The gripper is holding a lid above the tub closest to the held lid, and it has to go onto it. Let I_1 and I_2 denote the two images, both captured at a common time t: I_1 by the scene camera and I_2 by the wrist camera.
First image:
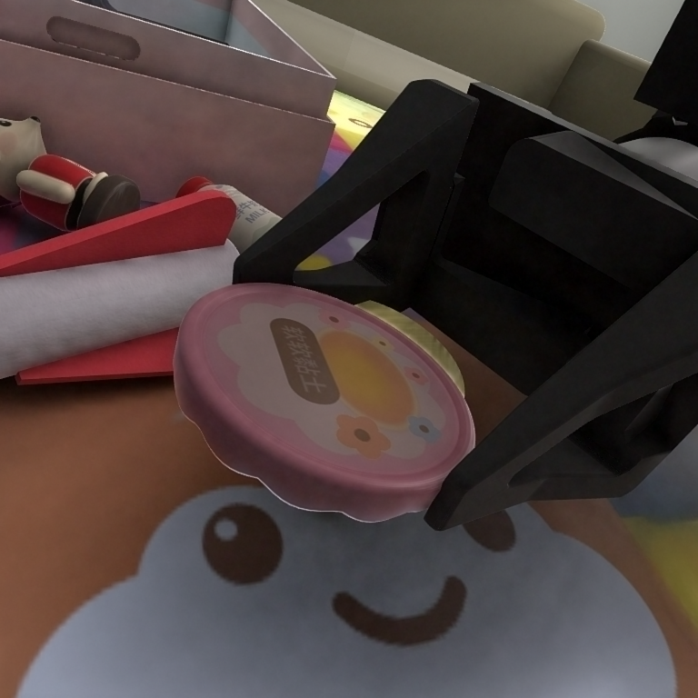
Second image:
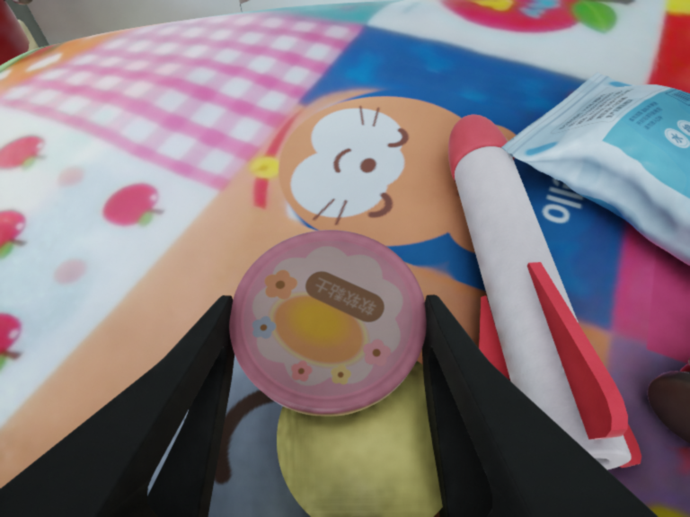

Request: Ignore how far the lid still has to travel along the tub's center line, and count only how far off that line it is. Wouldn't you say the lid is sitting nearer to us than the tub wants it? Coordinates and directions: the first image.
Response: Yes
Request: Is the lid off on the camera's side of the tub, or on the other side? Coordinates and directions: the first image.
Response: the camera's side
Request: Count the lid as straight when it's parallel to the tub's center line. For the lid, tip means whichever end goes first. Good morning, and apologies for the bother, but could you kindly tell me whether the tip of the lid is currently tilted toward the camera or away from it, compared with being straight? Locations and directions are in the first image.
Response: Toward
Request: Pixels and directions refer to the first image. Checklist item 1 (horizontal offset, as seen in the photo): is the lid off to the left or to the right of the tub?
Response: Left
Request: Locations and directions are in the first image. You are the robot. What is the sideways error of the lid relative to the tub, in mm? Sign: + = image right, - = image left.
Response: -5.4 mm
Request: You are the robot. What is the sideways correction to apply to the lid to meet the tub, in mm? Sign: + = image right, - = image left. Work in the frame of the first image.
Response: +5.4 mm
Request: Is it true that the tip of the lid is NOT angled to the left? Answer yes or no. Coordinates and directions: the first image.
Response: no
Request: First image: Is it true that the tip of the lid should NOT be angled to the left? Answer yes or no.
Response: yes
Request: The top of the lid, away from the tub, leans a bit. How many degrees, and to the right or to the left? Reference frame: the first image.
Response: 3° to the right
